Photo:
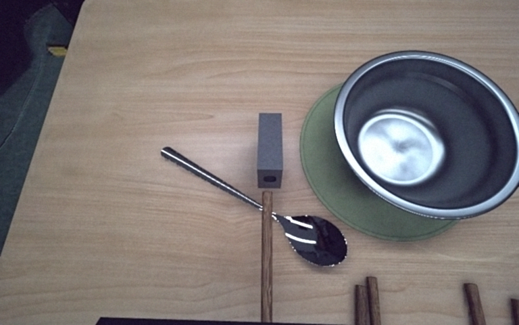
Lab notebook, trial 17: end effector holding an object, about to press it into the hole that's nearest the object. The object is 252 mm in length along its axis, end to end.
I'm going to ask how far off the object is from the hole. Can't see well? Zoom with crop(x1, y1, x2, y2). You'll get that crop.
crop(210, 150, 310, 250)
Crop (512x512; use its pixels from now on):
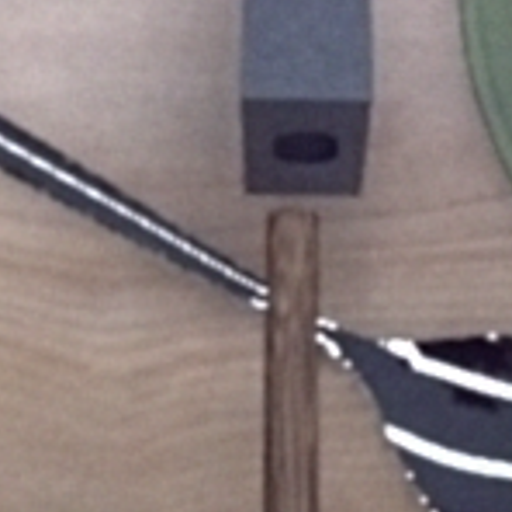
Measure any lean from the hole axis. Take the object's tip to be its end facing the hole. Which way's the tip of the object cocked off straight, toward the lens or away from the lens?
Toward
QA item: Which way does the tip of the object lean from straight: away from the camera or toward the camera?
The tip leans 6° toward the camera.
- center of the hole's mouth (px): (305, 148)
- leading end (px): (292, 214)
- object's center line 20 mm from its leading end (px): (291, 359)
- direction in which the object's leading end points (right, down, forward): [0.02, -0.89, 0.45]
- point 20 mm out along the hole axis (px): (304, 279)
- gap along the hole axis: 11 mm
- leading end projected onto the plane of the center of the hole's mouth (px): (293, 147)
